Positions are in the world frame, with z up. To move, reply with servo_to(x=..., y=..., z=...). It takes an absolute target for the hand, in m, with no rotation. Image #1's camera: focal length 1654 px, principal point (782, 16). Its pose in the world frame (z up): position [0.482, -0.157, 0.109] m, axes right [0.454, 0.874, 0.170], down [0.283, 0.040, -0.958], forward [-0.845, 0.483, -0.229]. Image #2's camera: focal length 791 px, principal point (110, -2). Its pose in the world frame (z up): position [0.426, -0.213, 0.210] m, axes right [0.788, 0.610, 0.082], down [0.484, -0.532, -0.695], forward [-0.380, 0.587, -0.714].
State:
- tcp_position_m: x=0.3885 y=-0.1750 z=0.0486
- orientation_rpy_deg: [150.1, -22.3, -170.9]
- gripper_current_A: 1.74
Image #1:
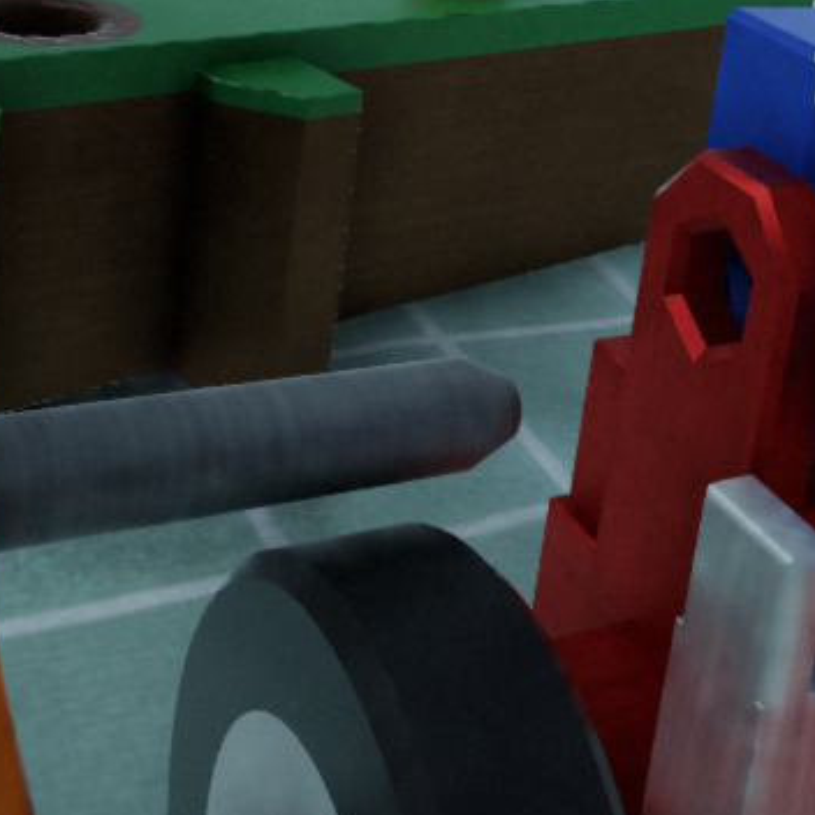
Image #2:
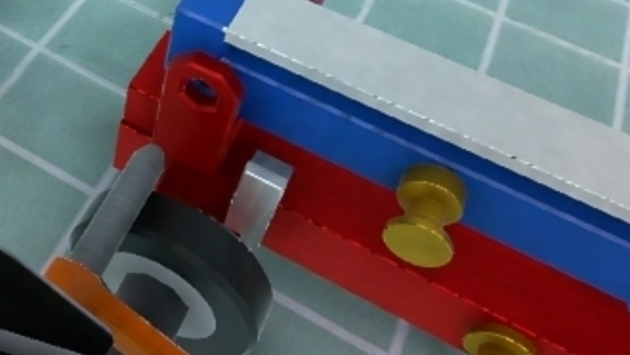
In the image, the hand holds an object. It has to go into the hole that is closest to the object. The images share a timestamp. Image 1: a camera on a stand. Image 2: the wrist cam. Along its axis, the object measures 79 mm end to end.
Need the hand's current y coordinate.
-0.1750 m

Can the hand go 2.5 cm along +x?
servo_to(x=0.4135, y=-0.1750, z=0.0486)

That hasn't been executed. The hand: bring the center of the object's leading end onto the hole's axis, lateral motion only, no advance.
servo_to(x=0.3921, y=-0.1744, z=0.0581)
